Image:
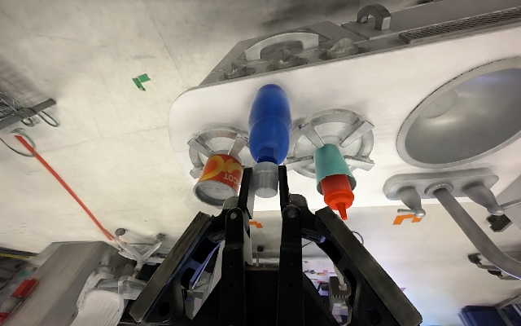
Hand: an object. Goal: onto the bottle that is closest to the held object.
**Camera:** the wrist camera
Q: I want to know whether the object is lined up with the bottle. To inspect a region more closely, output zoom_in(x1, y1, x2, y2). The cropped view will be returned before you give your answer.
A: zoom_in(210, 130, 310, 230)
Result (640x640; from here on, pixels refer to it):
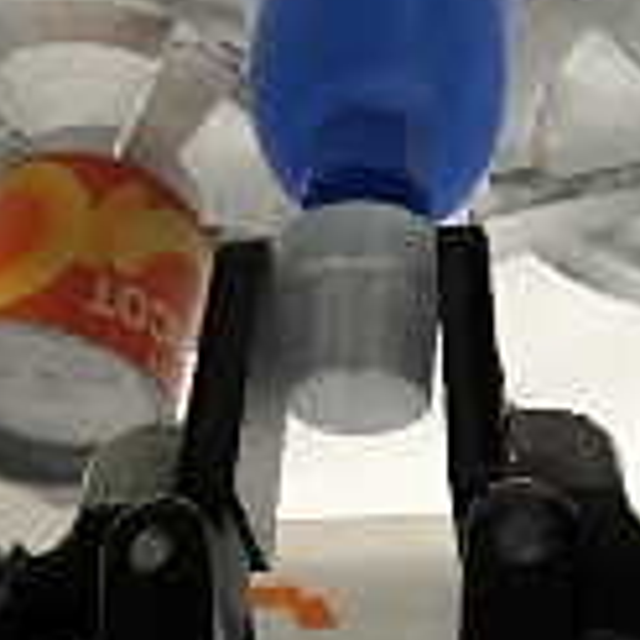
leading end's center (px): (360, 252)
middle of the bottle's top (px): (365, 207)
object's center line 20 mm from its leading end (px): (357, 381)
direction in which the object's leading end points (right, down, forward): [0.04, -0.80, 0.59]
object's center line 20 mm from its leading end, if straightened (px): (351, 365)
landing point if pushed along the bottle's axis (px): (363, 207)
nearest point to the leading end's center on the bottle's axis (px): (361, 252)
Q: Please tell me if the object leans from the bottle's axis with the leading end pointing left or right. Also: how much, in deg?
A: left, 2.9 deg
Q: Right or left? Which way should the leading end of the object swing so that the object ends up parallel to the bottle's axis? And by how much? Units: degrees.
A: right, 2.9 deg
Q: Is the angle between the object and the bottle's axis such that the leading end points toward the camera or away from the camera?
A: toward
